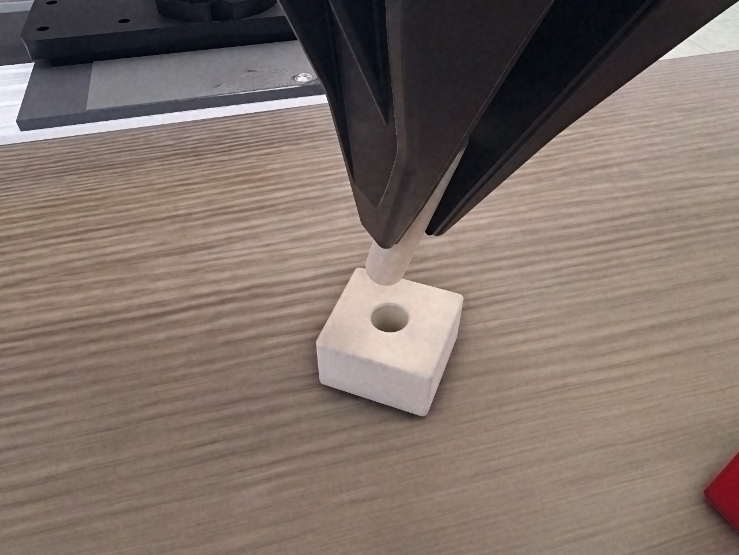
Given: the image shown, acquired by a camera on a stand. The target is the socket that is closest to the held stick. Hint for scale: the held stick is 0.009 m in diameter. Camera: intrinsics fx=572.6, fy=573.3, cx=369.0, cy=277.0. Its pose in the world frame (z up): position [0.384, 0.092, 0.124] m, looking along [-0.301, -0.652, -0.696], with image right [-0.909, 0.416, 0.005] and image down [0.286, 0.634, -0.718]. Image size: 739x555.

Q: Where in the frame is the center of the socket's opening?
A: [389, 316]
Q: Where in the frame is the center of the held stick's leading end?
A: [384, 268]
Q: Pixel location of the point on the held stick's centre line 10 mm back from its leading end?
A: [393, 248]
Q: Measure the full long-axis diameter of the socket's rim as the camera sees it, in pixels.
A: 38
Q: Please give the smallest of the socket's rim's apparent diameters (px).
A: 28
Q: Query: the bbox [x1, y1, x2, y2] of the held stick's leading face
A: [365, 250, 404, 286]
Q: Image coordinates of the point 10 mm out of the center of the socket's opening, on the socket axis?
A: [390, 288]
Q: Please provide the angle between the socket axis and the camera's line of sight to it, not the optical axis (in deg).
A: 42.1
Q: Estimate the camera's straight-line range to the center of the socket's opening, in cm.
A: 14.3 cm
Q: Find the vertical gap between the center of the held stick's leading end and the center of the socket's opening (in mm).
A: 17.2
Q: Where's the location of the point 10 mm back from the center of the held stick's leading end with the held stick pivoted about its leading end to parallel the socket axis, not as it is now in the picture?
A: [385, 234]
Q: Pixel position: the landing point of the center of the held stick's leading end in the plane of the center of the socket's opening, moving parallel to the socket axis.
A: [383, 318]
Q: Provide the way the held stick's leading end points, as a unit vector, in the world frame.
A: [-0.01, -0.39, -0.92]
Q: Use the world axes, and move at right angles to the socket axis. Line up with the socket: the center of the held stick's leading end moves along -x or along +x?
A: -x
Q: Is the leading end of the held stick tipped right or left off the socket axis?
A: Left
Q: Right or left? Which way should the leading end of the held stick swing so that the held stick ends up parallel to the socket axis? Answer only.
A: Right
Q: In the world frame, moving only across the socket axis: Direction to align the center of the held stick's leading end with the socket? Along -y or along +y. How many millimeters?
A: 0.1 mm -y
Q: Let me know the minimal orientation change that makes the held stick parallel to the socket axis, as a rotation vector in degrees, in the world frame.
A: [23, -1, 0]
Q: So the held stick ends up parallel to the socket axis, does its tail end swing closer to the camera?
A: No
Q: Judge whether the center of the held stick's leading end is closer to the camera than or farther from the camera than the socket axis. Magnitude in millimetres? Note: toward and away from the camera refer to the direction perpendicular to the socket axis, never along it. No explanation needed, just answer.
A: 1.0 mm closer
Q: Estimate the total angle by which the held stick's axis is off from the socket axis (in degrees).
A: 22.8
